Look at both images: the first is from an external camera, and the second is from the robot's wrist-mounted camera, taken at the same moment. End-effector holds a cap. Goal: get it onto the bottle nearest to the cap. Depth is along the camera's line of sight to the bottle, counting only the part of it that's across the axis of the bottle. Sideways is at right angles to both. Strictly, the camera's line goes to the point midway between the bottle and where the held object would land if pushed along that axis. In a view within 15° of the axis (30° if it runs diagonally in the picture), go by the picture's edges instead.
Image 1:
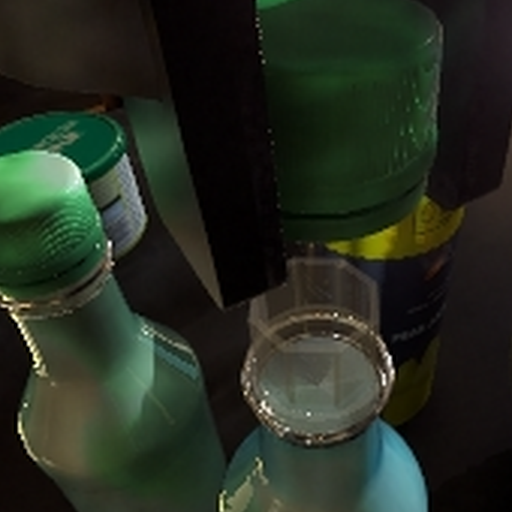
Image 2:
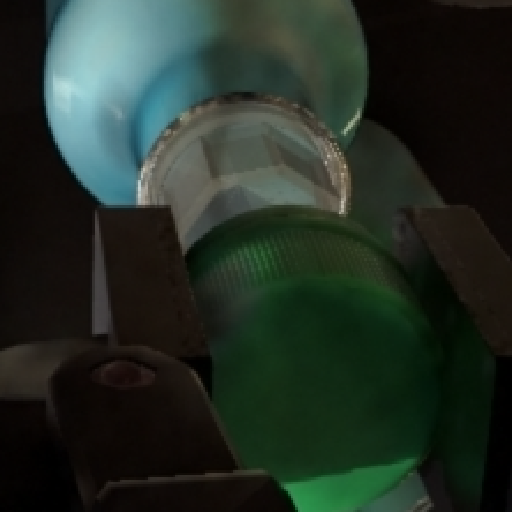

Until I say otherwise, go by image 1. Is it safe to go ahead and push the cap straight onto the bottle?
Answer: Not yet. Move the cap 2.0 mm left. Then push it straight on.
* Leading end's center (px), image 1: (324, 177)
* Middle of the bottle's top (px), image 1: (314, 301)
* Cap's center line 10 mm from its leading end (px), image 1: (320, 103)
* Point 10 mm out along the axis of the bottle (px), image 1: (311, 252)
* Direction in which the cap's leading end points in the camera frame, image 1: [0.04, 0.74, 0.67]
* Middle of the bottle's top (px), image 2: (262, 250)
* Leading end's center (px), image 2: (280, 319)
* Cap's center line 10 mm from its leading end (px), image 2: (297, 362)
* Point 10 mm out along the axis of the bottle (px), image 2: (274, 284)
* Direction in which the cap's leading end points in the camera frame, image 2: [0.01, -0.41, 0.91]
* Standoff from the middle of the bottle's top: 23.3 mm
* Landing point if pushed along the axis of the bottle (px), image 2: (251, 235)
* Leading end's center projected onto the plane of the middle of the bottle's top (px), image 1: (327, 305)
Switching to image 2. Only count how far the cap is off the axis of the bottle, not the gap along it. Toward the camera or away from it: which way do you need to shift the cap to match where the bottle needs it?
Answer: Away
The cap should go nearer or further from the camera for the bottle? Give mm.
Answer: Further, 2.2 mm.
